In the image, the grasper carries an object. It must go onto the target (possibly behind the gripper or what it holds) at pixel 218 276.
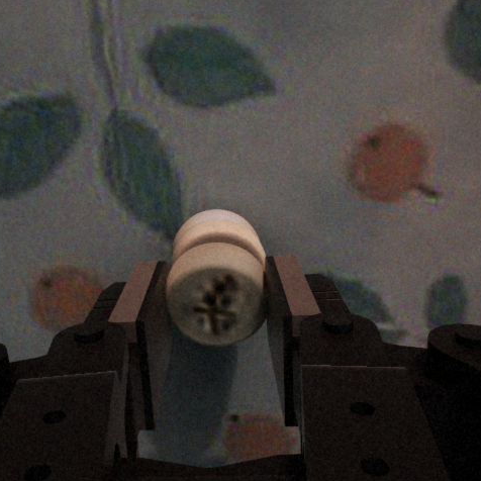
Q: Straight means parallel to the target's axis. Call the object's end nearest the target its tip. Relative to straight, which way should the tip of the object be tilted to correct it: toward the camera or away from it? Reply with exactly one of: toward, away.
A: away
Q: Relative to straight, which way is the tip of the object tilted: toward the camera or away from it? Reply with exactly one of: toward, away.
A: toward
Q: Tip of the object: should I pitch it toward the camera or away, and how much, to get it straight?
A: Away, 8.0°
